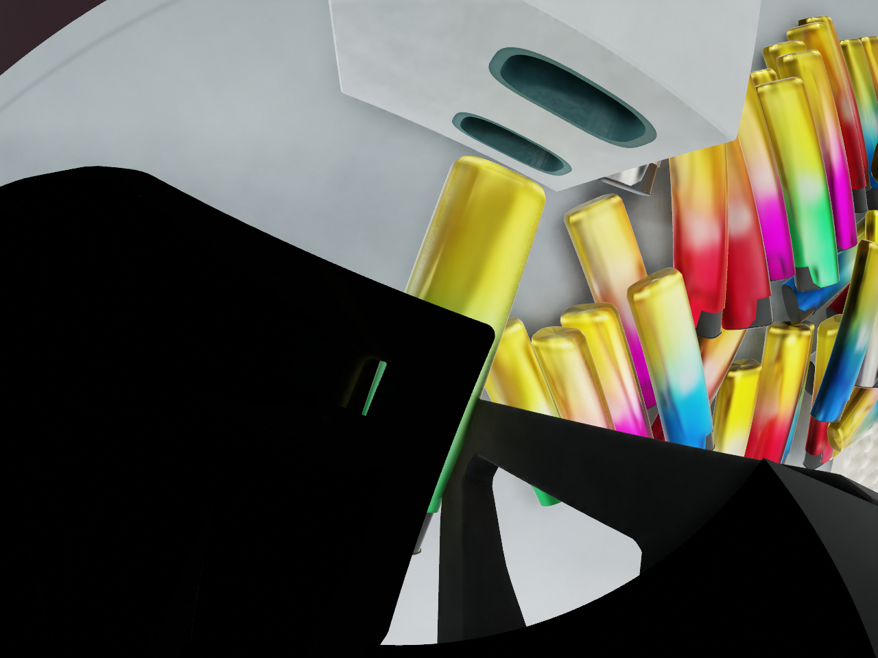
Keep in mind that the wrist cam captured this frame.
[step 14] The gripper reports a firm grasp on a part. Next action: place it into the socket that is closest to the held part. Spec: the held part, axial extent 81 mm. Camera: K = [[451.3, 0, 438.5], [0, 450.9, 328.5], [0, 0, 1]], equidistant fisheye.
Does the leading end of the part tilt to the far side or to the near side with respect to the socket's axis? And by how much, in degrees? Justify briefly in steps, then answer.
If it were straight, the part would be seen about 74° from end-on
It's seen about 67° from end-on
Its tail end leans 74 - 67 = 7° to the near side, so its leading end points to the far side
Final answer: far side, 7°
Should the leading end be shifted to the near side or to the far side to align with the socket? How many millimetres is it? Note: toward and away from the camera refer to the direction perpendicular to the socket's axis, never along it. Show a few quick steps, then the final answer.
Leading end at (502, 174), socket at (511, 145)
Gap along the axis ≈ 8.0 mm
Pushed straight in, it lands at (515, 142)
Its miss has a component of 4.4 px to the near side
Scale that way ≈ 1.58 px/mm
Offset = 4.4 / 1.58 = 2.8 mm
Final answer: far side, 2.8 mm
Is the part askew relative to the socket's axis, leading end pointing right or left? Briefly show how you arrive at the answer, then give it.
Leading end at (502, 174)
30 mm back along its center line: (455, 308)
If it were straight, that would be at (445, 305)
The difference has a component of 10.1 px right
At about 4.98 px/mm, that's 10.1 / 4.98 = 2.0 mm
Its tail end leans asin(2.0 / 30) = 4° that way, so its leading end points left
Final answer: left
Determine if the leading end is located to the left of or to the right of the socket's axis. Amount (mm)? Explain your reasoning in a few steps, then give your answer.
Leading end at (502, 174), socket at (511, 145)
Gap along the axis ≈ 8.0 mm
Pushed straight in, it lands at (515, 142)
Its miss has a component of 2.5 px right
Scale that way ≈ 4.65 px/mm
Offset = 2.5 / 4.65 = 0.5 mm
Final answer: right, 0.5 mm
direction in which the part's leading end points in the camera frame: [0.33, -0.94, 0.04]
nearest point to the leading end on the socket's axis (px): (498, 176)
